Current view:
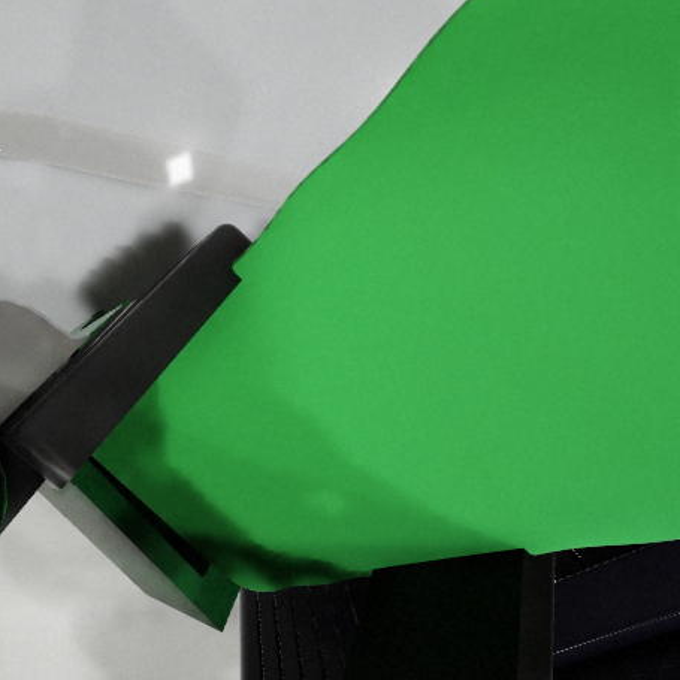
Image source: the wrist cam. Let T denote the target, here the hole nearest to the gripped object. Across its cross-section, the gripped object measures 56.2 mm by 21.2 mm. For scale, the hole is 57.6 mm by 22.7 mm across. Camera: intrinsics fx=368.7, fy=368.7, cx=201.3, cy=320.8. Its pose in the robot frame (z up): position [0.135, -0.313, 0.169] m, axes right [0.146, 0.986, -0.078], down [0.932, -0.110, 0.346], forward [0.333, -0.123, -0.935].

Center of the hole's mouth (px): (163, 475)
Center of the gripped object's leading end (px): (179, 481)
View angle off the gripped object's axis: 34 degrees
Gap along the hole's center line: 11 mm
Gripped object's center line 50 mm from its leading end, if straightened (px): (368, 495)
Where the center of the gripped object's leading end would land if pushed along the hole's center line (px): (155, 480)
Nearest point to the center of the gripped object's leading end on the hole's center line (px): (186, 476)
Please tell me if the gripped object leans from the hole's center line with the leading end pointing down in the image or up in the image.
Down
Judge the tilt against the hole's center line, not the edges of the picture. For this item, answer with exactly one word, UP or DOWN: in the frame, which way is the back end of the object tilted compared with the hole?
UP
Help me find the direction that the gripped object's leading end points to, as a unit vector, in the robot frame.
[0.64, -0.67, -0.37]
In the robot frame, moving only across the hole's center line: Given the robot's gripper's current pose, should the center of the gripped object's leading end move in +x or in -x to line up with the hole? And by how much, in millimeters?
0 mm
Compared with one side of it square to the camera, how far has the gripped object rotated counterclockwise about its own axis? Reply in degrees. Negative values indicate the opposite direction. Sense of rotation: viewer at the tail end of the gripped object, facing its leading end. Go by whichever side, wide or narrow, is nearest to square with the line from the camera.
28
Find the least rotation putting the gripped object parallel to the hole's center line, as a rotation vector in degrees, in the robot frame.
[5, 11, -12]
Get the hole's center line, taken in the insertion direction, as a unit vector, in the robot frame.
[0.40, -0.75, -0.53]
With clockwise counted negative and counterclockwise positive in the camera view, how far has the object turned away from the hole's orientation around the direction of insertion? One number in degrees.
-2°
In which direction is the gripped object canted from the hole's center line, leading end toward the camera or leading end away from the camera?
Away
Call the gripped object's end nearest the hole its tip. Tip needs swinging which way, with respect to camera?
Toward the camera.
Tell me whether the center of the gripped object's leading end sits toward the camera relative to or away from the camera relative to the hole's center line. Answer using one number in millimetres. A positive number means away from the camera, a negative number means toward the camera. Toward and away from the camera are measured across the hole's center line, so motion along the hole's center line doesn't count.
-2
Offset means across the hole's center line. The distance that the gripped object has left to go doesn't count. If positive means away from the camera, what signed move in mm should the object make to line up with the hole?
+2 mm
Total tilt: 18 degrees
